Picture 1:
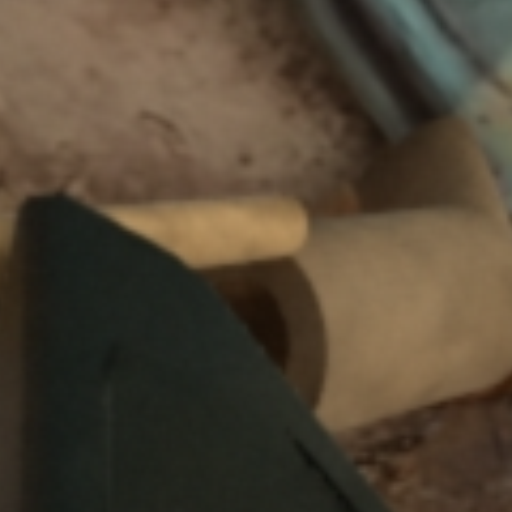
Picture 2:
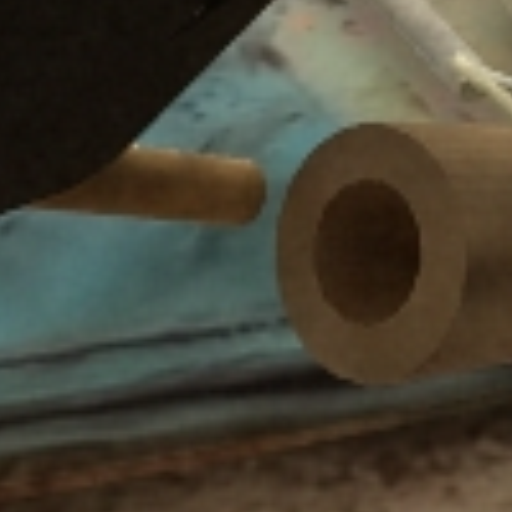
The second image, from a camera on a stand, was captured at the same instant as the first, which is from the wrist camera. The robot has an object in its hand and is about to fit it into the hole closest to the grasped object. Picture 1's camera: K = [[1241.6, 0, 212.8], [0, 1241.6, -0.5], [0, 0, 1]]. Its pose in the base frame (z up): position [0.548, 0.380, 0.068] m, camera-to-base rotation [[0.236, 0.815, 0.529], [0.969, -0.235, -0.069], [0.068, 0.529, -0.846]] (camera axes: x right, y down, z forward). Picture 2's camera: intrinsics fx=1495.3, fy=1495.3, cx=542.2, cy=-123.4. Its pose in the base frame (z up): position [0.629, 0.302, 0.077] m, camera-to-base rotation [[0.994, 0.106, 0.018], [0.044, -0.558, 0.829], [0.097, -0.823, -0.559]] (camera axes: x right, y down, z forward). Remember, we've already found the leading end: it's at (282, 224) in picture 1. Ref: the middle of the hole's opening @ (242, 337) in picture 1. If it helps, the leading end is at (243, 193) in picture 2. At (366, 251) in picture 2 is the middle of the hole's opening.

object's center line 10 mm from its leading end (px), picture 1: (197, 234)
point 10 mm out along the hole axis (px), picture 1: (149, 355)
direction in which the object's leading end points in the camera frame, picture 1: [0.62, 0.08, 0.78]
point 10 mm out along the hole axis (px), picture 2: (257, 258)
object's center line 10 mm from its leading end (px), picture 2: (129, 180)
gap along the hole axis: 2 mm
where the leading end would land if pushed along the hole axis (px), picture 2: (260, 192)
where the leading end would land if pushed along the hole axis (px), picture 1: (296, 223)

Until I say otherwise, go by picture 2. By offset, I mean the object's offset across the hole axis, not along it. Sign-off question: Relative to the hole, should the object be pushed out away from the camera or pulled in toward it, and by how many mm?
In toward the camera, 10 mm

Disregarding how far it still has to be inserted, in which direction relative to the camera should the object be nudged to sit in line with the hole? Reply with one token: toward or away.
toward

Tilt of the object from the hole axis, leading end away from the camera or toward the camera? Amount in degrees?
toward, 1°

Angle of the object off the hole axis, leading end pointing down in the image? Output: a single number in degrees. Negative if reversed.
5

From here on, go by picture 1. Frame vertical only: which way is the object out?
Toward the top

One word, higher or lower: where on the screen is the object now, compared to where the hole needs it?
higher
